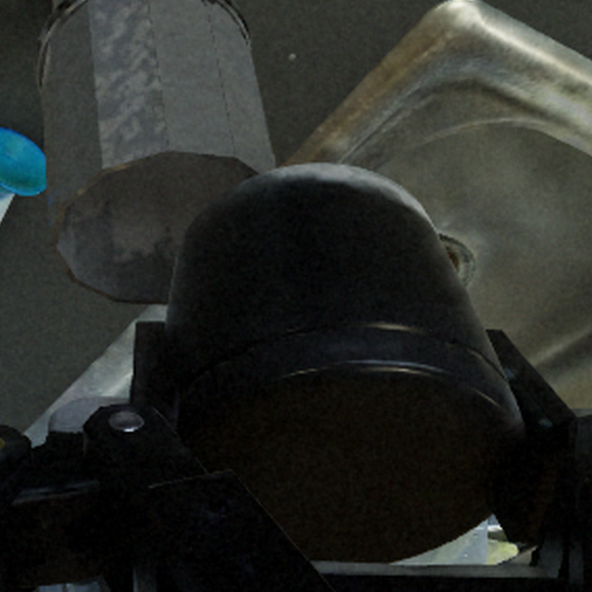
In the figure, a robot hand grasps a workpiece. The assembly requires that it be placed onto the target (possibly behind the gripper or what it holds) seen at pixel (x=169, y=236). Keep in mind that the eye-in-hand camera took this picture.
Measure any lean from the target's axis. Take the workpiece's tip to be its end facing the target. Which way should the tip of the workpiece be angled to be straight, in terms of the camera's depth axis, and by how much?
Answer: Toward the camera, 11°
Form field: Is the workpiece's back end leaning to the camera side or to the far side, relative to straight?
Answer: The back end leans 11° to the camera side.
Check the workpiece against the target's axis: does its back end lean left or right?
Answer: left
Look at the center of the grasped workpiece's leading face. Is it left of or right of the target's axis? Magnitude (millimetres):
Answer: right, 25.0 mm
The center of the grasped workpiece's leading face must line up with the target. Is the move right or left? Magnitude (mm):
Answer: left, 25.0 mm
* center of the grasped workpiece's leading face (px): (303, 266)
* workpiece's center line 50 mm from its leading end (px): (331, 480)
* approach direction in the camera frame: [-0.10, -0.87, 0.49]
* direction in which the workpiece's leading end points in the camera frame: [0.01, -0.77, 0.64]
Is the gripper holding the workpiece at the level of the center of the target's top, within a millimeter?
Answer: no
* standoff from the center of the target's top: 14.2 mm
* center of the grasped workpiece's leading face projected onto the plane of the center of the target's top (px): (290, 211)
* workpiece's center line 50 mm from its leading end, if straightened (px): (356, 504)
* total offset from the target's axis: 25.0 mm
